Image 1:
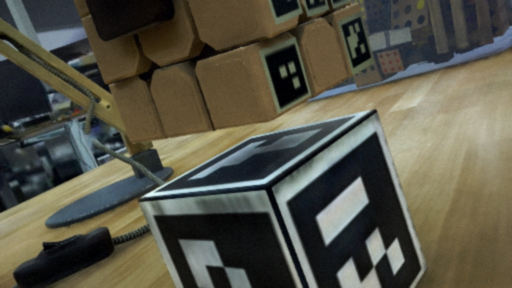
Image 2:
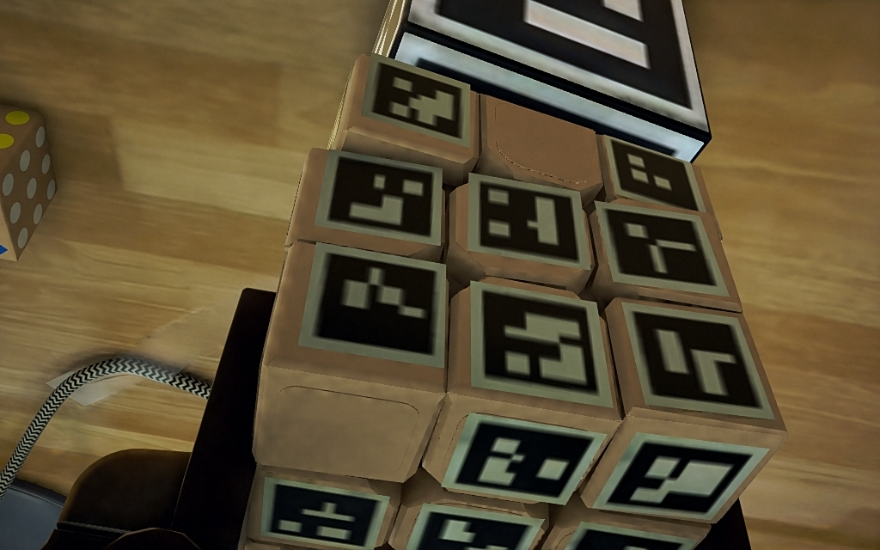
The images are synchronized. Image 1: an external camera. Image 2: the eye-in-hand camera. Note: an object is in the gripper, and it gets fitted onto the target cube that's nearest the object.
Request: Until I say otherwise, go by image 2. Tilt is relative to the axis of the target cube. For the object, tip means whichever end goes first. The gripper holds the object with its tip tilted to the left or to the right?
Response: The tip is tilted to the left.

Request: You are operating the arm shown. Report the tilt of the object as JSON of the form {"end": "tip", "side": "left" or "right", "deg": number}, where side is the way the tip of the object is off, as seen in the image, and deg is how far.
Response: {"end": "tip", "side": "left", "deg": 1.6}

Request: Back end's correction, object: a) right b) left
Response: b

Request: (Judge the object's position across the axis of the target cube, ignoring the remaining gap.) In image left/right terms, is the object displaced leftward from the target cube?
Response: Yes

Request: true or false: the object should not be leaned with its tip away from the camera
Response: true

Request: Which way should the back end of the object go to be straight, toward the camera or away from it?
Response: Away from the camera, by 3.8°.

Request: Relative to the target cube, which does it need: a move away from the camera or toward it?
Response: away
